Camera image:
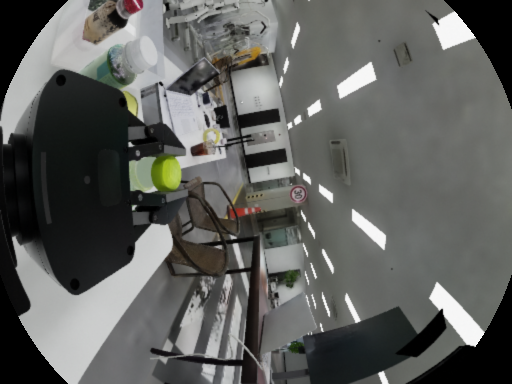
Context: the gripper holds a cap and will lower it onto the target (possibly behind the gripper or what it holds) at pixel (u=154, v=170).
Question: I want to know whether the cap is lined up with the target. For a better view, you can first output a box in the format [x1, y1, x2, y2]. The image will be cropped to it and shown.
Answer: [110, 130, 210, 230]
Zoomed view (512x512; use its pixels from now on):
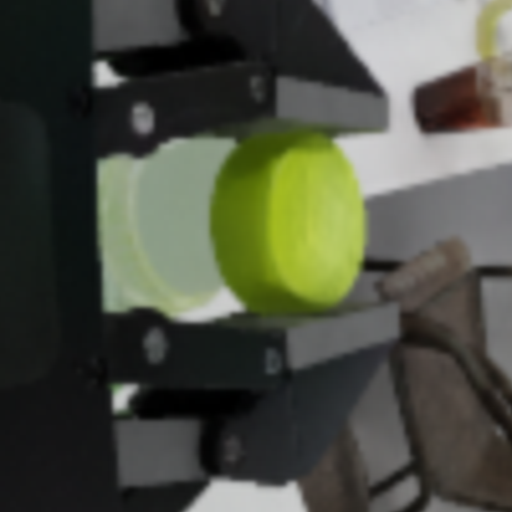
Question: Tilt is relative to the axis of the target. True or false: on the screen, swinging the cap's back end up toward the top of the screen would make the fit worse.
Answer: False
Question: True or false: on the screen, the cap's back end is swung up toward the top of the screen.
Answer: False
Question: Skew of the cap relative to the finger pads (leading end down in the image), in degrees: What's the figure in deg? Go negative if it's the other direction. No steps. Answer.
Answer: 1
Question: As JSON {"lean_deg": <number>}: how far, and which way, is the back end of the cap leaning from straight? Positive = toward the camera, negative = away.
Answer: {"lean_deg": 7}
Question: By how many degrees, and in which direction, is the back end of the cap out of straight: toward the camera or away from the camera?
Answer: 7°, toward the camera
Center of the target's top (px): (227, 207)
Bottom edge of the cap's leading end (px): (281, 314)
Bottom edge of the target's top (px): (245, 284)
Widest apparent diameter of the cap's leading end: 183 px
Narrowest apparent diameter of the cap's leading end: 109 px
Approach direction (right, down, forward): [-0.98, 0.17, 0.07]
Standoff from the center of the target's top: 0.43 cm
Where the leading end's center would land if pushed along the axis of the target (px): (247, 230)
